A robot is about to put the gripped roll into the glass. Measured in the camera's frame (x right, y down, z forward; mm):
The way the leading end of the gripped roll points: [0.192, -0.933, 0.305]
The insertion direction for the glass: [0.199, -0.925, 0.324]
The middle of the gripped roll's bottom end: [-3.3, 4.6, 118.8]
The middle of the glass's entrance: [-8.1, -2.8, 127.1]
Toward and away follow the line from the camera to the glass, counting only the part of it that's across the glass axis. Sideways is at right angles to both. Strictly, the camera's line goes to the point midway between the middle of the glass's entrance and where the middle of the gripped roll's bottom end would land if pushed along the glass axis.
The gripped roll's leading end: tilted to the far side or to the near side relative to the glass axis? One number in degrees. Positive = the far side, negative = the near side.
-1
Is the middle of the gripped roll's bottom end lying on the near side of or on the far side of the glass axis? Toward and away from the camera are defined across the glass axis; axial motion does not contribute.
near side
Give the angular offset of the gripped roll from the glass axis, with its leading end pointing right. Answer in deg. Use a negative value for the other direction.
-1
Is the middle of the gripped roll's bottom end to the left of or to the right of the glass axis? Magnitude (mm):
right, 6.0 mm
